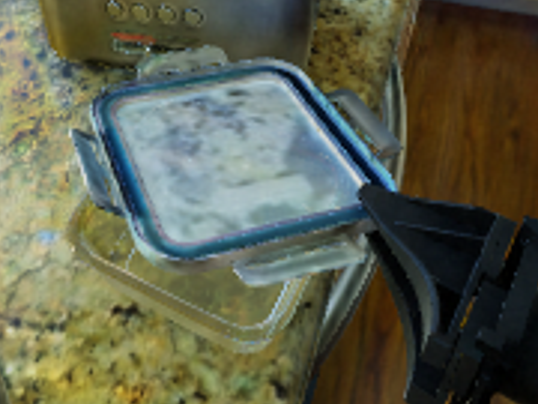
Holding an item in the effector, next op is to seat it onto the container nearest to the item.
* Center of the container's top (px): x=208, y=199
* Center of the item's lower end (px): x=231, y=154
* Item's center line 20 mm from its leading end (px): x=233, y=132
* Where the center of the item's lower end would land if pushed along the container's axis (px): x=232, y=176
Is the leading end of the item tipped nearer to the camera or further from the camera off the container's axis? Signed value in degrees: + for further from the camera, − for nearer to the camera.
-8
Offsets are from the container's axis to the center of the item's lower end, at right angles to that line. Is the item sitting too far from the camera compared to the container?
Yes
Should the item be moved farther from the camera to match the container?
No
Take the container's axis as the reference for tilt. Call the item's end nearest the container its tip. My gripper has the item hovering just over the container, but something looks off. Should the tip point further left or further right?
Further right.
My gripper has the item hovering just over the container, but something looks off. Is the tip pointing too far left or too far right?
Too far left.
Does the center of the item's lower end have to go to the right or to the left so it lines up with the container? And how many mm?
Left, 17.8 mm
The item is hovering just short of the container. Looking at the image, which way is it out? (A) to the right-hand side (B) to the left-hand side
A
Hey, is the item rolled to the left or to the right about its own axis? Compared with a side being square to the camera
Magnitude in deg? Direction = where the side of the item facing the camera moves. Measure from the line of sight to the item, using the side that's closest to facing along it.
Right, 27 degrees
